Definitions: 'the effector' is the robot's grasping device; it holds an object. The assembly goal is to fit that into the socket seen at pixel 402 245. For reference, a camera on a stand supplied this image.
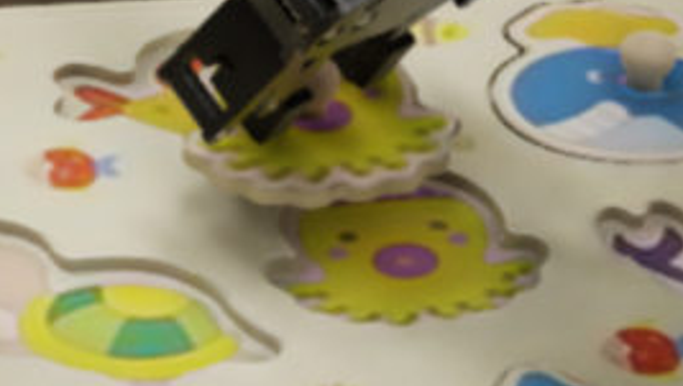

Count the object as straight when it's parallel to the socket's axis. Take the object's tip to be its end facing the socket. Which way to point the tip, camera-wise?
Toward the camera.
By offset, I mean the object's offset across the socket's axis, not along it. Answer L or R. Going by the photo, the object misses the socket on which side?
L
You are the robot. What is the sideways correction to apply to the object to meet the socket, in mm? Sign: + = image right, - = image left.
+20.4 mm
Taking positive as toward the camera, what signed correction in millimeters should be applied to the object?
+21.8 mm
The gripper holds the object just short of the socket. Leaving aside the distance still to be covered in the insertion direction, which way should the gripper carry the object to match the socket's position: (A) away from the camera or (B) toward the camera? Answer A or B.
B
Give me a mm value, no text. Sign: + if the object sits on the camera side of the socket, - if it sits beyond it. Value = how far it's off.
-21.8
